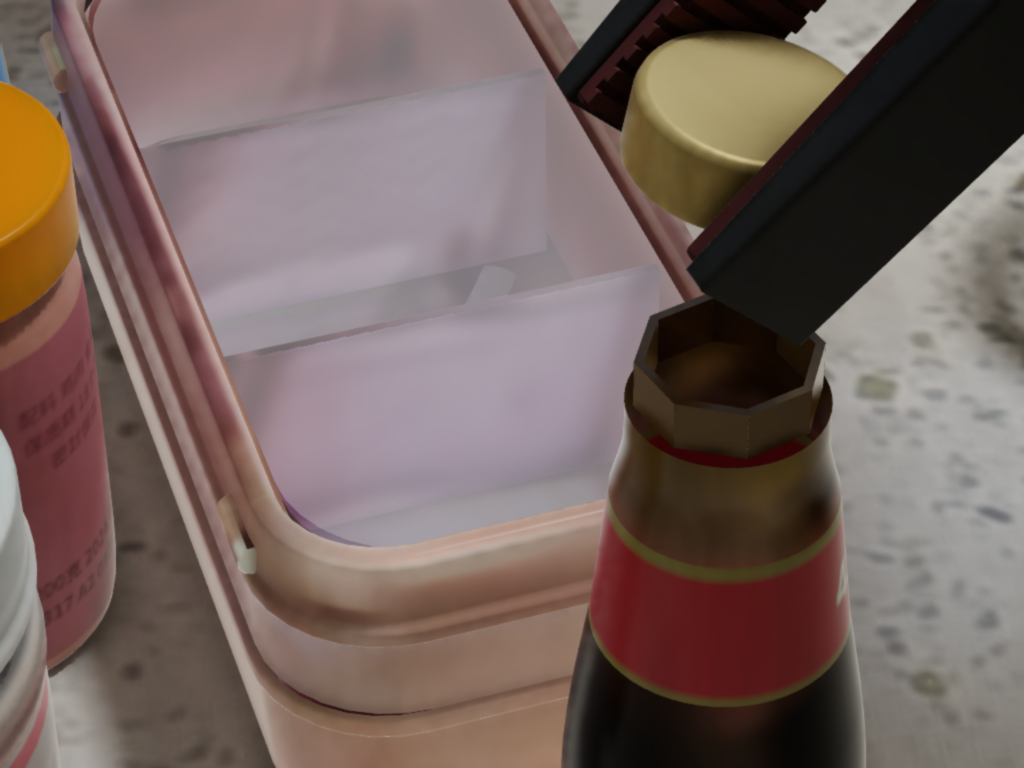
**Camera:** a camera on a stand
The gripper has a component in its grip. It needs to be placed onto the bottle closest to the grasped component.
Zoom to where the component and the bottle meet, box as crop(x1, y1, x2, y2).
crop(400, 40, 910, 550)
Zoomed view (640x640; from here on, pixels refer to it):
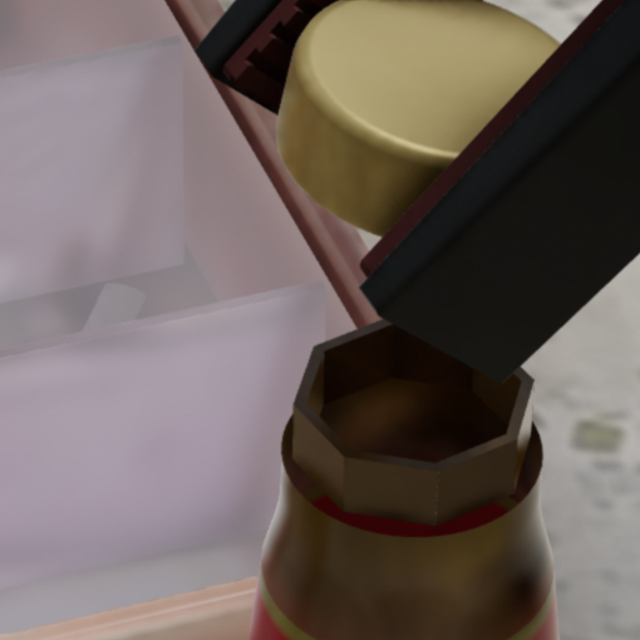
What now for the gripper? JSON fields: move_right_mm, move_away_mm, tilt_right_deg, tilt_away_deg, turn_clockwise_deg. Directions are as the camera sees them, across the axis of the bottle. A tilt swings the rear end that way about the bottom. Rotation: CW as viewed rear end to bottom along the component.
{"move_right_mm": 0.0, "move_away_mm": 0.3, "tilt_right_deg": -10, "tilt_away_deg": -1, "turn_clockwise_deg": 0}
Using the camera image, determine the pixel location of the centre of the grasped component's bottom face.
[424, 158]
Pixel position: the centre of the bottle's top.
[414, 391]
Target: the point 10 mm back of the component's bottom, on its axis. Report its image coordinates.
[442, 85]
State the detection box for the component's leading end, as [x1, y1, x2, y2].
[274, 69, 573, 253]
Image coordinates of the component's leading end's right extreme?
[573, 185]
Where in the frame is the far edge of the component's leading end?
[427, 72]
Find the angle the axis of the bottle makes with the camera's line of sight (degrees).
50.0
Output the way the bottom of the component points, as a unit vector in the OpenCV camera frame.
[-0.16, 0.76, 0.64]
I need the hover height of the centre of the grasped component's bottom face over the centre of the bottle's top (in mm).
33.7
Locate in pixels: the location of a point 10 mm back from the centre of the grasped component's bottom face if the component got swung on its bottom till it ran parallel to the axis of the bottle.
[427, 84]
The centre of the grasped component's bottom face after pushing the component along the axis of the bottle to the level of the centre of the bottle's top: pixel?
[414, 393]
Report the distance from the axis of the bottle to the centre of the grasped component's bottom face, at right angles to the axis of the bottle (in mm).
0.3
